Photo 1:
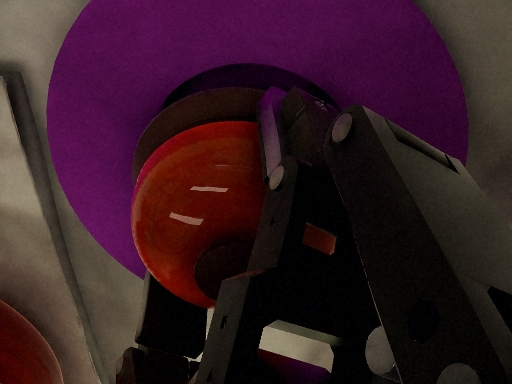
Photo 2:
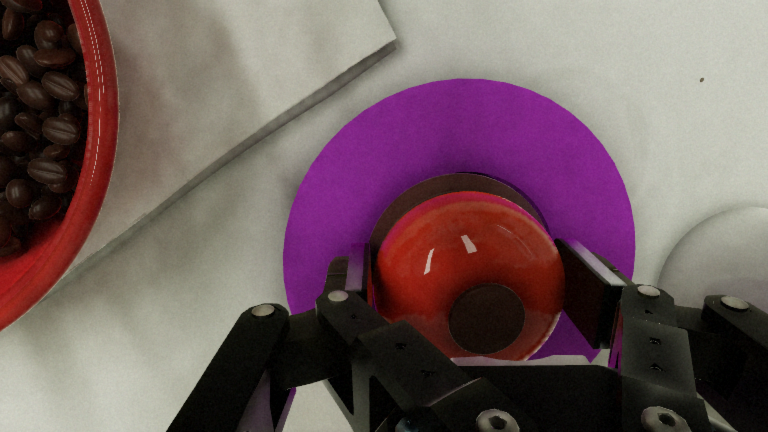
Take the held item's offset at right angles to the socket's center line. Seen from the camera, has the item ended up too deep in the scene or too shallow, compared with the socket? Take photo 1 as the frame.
Too deep
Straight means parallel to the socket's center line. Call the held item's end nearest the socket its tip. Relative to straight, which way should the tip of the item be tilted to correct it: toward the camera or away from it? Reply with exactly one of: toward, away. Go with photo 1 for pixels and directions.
away
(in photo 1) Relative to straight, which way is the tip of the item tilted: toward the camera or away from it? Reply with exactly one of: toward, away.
toward
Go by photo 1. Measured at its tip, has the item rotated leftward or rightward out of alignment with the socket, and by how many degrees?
Leftward, 5°
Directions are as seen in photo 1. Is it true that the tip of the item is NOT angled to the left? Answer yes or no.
no
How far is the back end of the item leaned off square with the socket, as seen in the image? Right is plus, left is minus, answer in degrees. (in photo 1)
5°
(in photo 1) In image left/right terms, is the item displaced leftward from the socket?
Yes
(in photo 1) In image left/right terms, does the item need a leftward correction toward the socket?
No
